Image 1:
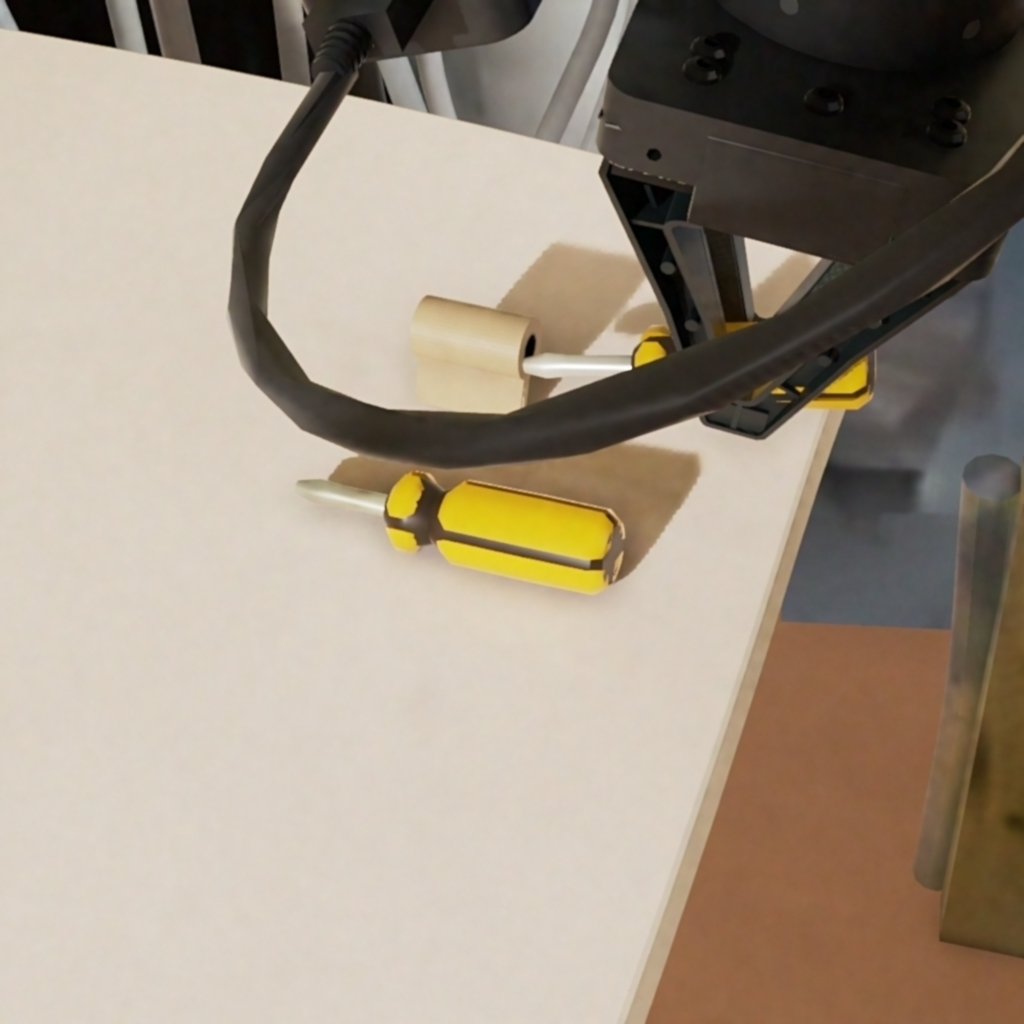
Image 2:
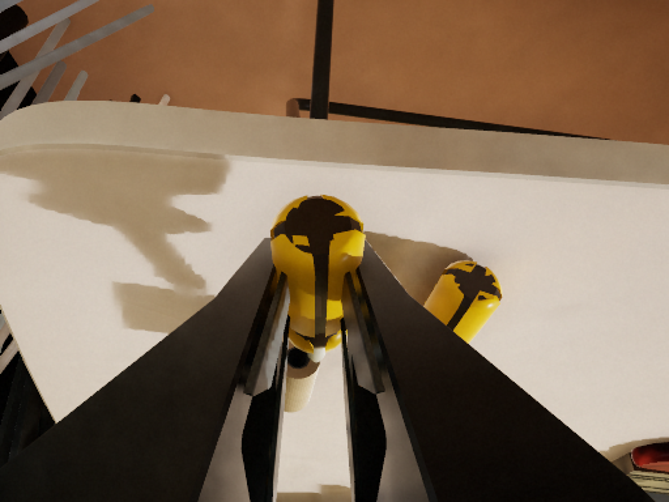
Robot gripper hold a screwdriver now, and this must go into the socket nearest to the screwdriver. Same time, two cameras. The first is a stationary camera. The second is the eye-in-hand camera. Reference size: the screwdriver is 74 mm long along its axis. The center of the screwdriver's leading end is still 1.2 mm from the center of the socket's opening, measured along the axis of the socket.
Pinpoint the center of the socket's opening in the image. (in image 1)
x=530, y=349
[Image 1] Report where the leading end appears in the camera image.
x=525, y=365
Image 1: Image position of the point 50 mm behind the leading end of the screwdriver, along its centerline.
x=754, y=364
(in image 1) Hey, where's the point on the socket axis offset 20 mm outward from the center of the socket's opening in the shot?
x=616, y=367
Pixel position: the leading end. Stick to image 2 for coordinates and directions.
x=316, y=357
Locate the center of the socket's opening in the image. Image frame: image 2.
x=297, y=357
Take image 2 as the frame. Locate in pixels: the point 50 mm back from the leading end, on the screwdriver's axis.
x=316, y=284
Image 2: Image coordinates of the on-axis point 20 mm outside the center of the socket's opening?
x=305, y=323
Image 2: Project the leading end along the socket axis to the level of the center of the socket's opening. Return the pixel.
x=315, y=359
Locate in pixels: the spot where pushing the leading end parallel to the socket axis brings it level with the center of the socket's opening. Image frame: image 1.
x=520, y=364
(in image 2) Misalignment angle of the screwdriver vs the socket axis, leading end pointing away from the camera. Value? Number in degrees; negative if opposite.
11
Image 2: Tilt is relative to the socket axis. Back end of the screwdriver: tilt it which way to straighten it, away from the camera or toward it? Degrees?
Away from the camera, 11°
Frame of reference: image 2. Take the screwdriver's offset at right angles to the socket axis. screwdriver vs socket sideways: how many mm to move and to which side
5.4 mm, left
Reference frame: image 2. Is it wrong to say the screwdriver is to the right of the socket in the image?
No
